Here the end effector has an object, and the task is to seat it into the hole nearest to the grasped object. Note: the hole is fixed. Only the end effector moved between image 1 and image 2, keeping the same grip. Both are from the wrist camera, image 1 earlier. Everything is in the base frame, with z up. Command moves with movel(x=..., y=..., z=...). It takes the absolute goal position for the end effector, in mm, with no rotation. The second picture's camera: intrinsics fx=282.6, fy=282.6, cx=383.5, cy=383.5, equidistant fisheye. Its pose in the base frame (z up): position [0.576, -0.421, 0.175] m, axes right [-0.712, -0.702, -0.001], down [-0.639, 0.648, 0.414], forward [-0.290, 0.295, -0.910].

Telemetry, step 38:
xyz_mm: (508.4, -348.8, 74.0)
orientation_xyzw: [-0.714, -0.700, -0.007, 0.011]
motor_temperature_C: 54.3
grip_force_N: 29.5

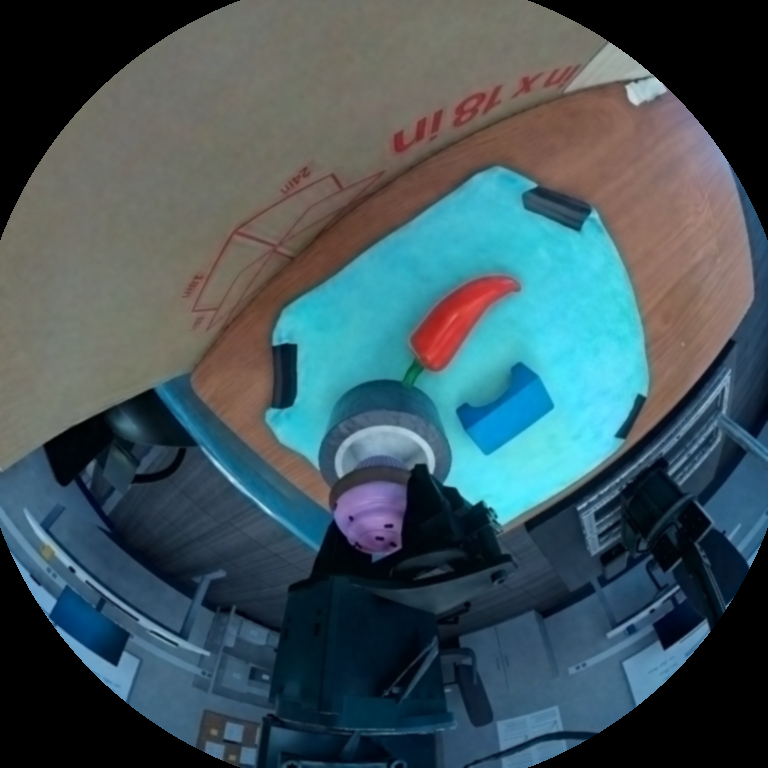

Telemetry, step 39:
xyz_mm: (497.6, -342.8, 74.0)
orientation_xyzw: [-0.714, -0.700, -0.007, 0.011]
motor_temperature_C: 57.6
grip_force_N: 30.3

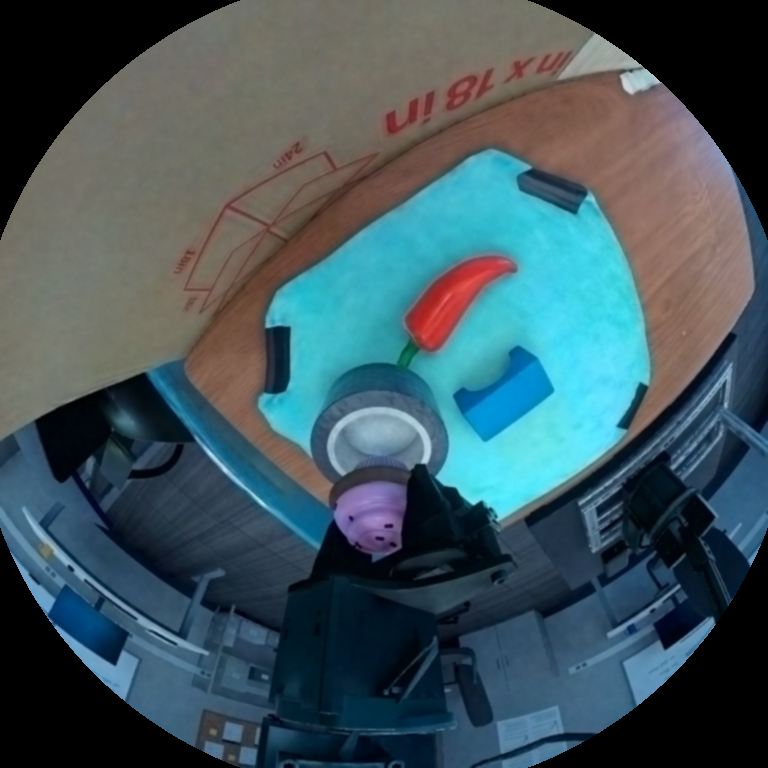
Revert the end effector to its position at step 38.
movel(x=508.4, y=-348.8, z=74.0)

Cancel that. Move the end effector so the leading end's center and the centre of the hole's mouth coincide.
movel(x=501.2, y=-344.7, z=58.6)
